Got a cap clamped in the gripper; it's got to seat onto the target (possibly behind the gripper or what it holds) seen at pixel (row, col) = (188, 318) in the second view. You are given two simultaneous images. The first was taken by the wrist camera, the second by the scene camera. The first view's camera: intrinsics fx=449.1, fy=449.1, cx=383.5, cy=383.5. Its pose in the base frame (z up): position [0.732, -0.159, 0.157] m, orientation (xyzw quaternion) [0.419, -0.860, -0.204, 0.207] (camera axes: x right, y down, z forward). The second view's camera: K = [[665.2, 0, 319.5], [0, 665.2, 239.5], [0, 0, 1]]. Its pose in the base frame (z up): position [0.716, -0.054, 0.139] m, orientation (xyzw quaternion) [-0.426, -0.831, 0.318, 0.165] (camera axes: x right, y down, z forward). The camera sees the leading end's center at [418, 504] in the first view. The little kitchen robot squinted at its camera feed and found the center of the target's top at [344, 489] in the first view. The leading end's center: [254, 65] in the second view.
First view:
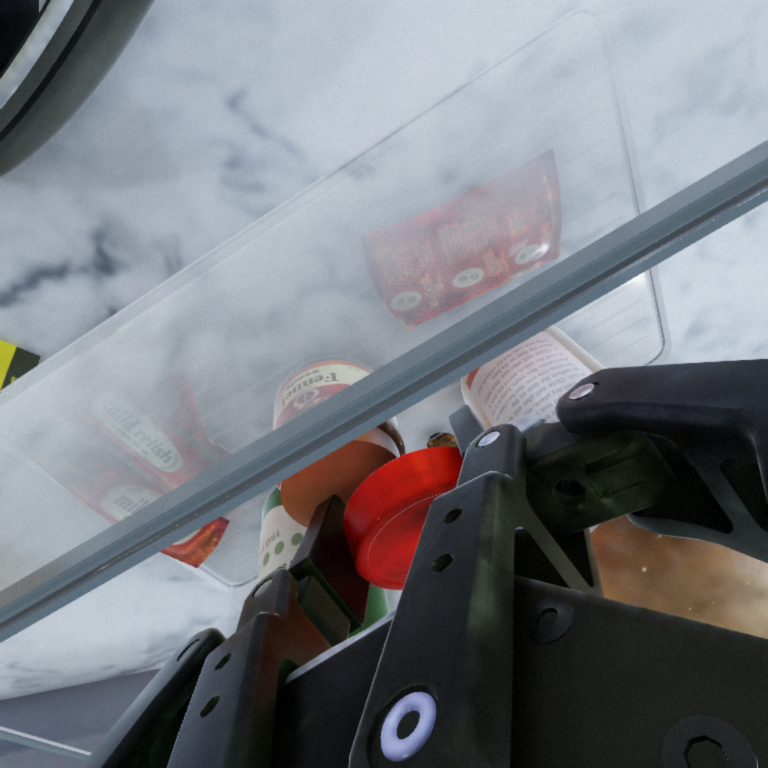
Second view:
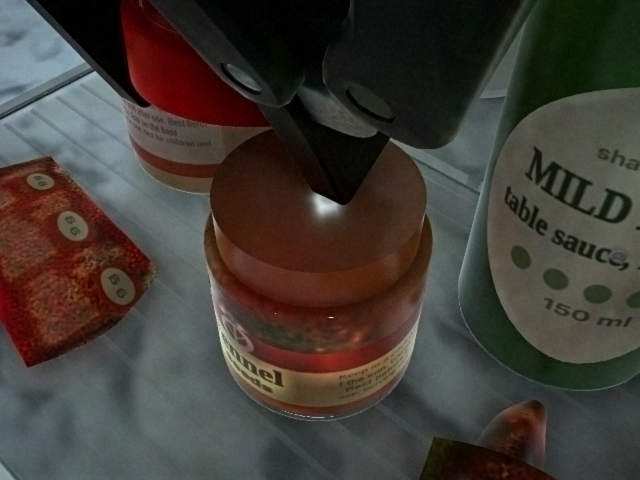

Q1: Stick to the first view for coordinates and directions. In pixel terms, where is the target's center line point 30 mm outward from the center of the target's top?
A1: [357, 573]

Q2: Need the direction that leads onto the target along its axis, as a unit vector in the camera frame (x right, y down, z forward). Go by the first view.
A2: [-0.18, -0.52, 0.83]

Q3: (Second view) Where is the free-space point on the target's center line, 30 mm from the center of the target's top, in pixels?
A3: [318, 43]

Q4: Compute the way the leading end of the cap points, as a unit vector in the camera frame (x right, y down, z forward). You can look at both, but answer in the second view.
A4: [-0.02, 0.76, 0.65]

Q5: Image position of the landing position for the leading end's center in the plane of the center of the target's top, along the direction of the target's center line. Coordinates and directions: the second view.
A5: [259, 130]

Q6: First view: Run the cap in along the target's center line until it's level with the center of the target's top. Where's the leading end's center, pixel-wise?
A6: [406, 468]

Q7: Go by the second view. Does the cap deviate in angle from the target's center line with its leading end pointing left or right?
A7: left

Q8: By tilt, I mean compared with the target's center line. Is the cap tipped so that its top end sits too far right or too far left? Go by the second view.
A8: right

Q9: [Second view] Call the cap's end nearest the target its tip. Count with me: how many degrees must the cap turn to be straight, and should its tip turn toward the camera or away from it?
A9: 7.6 degrees, away from the camera.

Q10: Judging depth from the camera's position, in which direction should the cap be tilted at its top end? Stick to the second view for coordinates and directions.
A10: Toward the camera's position

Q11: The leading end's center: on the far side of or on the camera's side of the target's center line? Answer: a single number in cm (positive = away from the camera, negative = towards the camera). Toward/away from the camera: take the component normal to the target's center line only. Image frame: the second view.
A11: 1.8

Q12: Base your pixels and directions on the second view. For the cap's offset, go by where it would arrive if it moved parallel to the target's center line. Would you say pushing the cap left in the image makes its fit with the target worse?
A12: Yes

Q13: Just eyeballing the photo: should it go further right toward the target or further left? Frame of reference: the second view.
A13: It should go further right.

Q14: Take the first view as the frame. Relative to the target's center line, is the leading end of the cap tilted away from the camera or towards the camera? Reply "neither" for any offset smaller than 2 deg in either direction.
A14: towards
